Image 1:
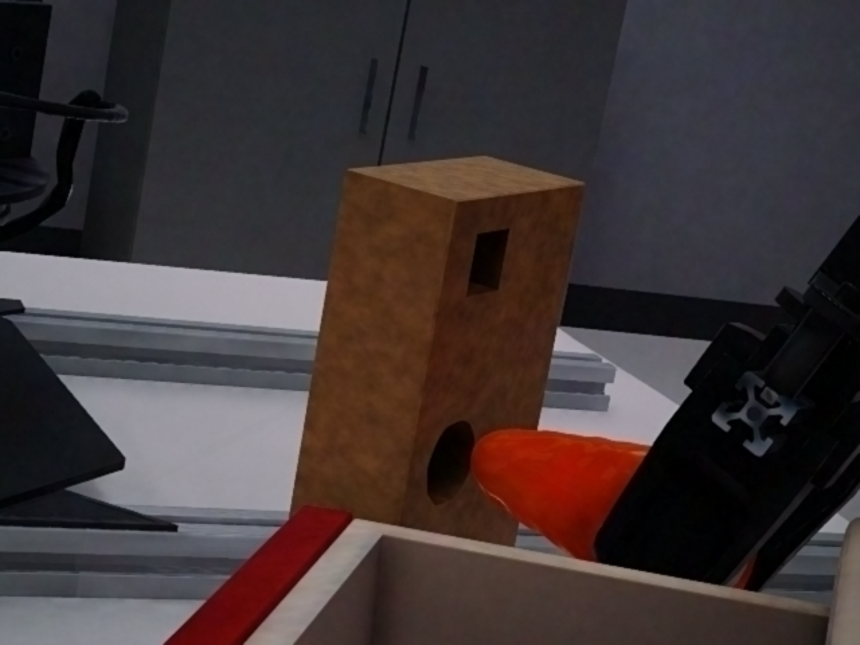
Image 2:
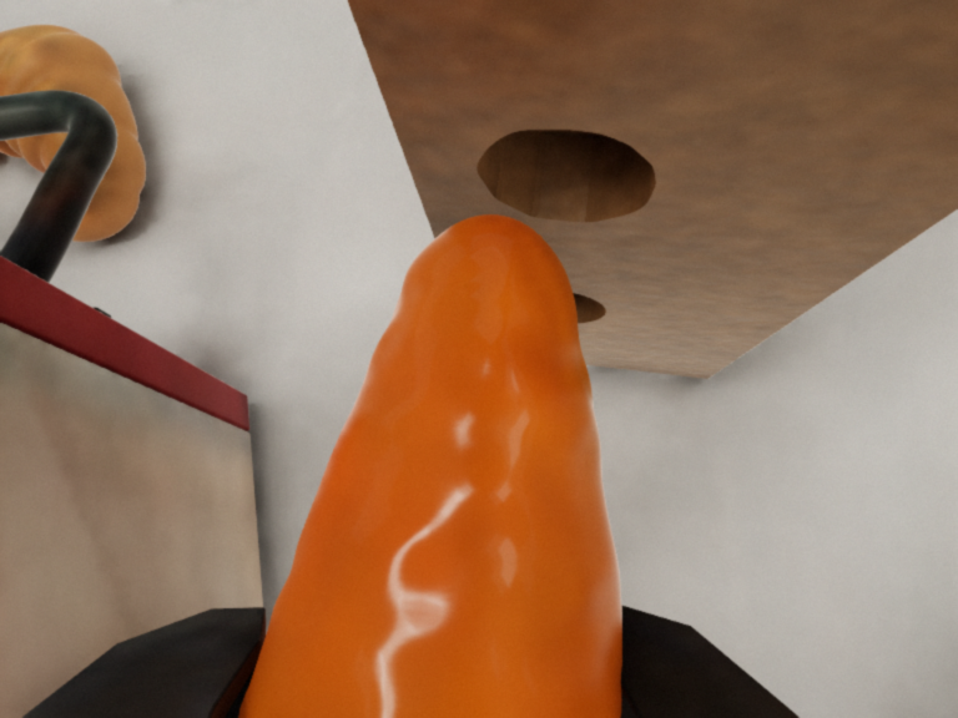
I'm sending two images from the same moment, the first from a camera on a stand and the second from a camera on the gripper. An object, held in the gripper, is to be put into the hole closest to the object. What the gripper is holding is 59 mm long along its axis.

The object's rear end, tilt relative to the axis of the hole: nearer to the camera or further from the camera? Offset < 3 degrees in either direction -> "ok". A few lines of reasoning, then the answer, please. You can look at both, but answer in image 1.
If it were straight, the object would be seen about 64° from end-on
It's seen about 65° from end-on
Its rear end leans 65 - 64 = 1° further from the camera, so its leading end points nearer to the camera
Answer: ok

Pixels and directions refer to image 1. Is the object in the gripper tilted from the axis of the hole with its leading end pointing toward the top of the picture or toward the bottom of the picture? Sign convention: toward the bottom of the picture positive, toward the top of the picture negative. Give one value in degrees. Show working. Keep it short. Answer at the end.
Leading end at [474, 452]
20 mm back along its center line: [560, 484]
If it were straight, that would be at [559, 482]
The difference has a component of 1.7 px toward the bottom of the picture
At about 5.02 px/mm, that's 1.7 / 5.02 = 0.3 mm
Its rear end leans asin(0.3 / 20) = 1° that way, so its leading end points toward the top of the picture
Answer: -1

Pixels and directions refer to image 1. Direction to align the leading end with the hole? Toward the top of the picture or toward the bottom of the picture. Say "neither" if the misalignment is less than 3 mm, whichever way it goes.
down

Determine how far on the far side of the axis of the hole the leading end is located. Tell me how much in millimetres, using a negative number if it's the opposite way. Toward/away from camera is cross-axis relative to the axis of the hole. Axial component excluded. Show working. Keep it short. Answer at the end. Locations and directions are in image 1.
Image 1: leading end at [474, 452], hole at [451, 462]
Image 2: leading end at [499, 220], hole at [566, 181]
Let g be the gap along the axis, d the offset away from image 1's camera, and s the offset downward in image 1
s ≈ -3.6 mm
In image 1 it looks 3.9 mm out along the axis: 0.89 g + 0.45 d = 3.9
In image 2 it looks -5.9 mm across the axis (right is positive): 0.94 d - 0.34 s = -5.9
Solving: g = 8.2 mm, d = -7.6 mm
Answer: -7.6
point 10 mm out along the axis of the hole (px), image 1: [491, 476]
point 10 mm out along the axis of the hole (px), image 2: [556, 269]
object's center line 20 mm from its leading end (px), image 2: [473, 431]
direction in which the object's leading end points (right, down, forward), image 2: [0.12, -0.97, 0.19]
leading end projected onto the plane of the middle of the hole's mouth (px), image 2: [509, 144]
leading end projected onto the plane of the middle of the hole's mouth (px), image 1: [441, 440]

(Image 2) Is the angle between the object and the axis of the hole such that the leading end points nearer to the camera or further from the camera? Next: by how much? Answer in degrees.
1 degree nearer

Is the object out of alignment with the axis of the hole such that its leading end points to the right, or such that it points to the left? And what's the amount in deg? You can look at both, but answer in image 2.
1 degree left
